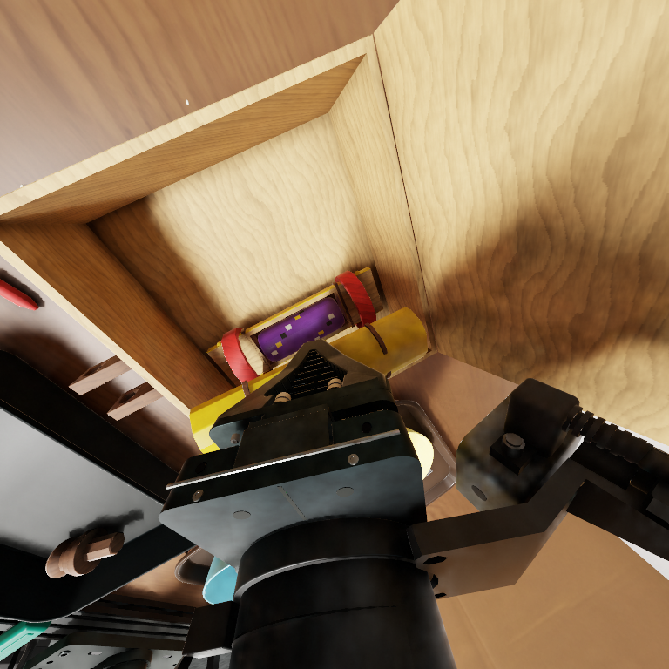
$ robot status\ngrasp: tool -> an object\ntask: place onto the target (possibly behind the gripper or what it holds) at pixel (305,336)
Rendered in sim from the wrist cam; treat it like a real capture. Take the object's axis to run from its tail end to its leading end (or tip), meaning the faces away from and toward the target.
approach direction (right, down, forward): [-0.29, -0.42, 0.86]
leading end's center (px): [319, 376]
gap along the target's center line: 0.0401 m
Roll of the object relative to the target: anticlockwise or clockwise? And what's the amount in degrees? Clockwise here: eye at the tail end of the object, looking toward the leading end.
clockwise, 7°
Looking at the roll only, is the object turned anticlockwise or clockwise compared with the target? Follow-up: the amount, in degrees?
clockwise, 7°
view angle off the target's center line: 27°
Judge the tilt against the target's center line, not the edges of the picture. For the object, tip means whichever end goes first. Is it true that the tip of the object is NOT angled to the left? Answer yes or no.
no
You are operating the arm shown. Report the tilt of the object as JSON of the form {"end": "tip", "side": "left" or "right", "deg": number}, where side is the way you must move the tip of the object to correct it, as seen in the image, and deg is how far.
{"end": "tip", "side": "right", "deg": 6}
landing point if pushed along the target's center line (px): [308, 348]
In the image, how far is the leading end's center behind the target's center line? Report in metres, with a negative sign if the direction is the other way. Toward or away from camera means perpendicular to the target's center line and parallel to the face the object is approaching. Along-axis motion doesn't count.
0.0117
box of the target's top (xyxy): [269, 315, 340, 358]
